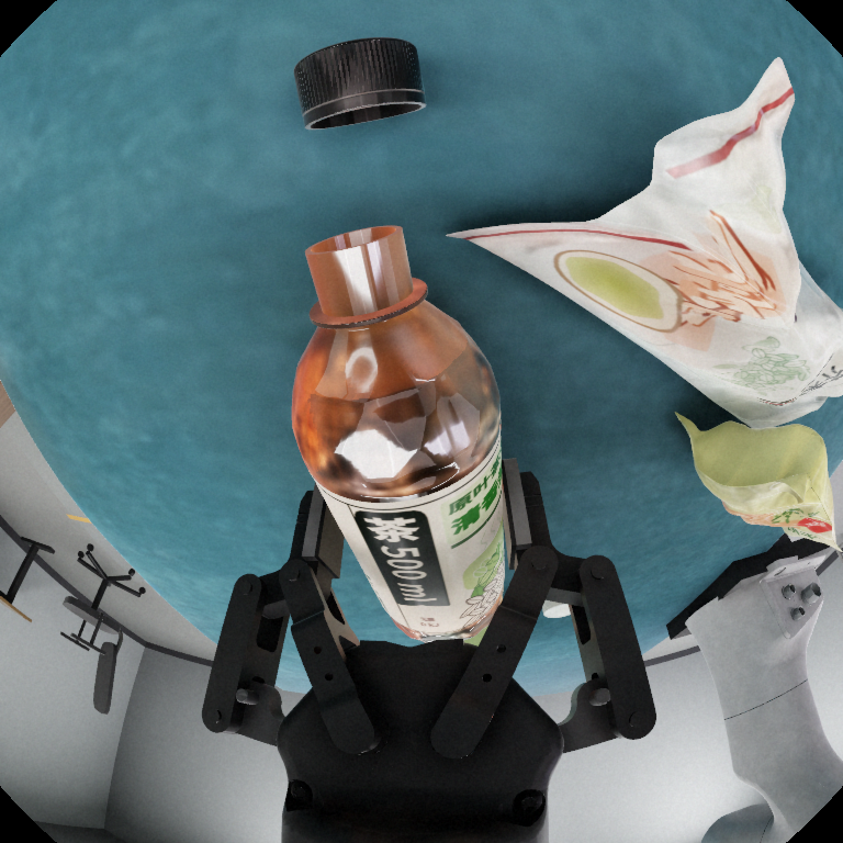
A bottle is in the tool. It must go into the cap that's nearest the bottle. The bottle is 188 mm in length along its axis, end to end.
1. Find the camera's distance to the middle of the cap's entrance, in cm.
10.4 cm
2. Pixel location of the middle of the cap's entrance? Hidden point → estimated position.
(365, 115)
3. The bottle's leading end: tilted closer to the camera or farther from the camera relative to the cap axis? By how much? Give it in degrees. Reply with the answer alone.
0°
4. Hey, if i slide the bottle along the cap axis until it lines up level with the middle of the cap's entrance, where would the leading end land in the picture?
(327, 121)
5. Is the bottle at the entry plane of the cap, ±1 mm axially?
No
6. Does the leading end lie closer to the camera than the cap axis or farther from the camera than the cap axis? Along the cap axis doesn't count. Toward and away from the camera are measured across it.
Closer
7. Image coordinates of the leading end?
(353, 238)
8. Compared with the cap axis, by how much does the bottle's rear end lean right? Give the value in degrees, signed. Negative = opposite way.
1
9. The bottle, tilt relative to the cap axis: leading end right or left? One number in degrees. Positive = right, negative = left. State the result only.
-1
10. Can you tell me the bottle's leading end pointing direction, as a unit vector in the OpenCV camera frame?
[-0.16, -0.76, -0.62]
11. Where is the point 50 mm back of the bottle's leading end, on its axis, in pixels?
(392, 397)
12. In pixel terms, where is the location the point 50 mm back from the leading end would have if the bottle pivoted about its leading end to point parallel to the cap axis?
(390, 397)
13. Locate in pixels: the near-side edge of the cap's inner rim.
(367, 107)
